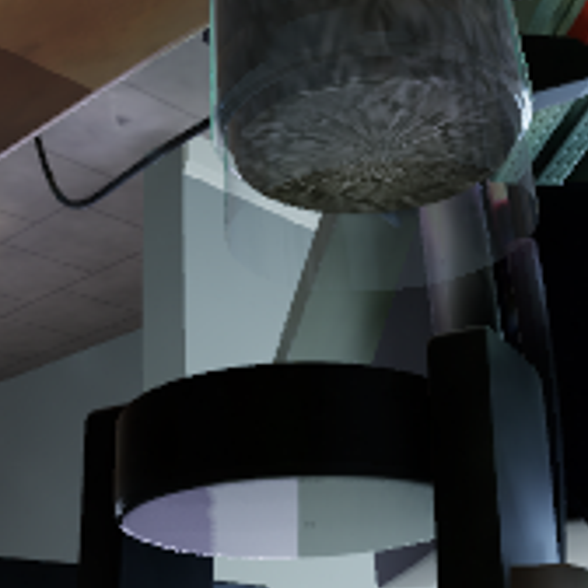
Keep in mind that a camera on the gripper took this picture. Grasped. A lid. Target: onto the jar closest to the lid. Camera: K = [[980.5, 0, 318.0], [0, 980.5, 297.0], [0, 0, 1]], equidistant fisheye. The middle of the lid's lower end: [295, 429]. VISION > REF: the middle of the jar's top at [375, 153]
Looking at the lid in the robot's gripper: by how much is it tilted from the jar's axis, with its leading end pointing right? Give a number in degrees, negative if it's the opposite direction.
1
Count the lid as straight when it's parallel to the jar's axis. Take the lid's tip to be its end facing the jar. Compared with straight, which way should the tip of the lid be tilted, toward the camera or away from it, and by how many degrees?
Toward the camera, 6°
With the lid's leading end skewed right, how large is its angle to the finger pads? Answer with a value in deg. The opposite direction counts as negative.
-2
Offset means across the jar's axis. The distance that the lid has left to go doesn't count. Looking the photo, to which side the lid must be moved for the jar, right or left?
Right
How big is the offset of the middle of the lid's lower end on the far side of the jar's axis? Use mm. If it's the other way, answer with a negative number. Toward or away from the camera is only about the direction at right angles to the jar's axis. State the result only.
6.5
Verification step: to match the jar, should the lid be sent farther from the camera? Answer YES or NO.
NO
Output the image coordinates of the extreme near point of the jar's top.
[376, 74]
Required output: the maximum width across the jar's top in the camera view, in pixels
284 px
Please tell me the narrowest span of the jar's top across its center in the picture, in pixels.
137 px
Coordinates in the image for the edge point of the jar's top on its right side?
[515, 144]
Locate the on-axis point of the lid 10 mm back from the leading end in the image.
[298, 505]
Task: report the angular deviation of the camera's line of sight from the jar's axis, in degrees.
61°
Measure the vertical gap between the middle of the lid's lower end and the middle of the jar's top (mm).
34.9 mm
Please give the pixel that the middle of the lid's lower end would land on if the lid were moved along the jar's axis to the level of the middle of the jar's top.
[281, 183]
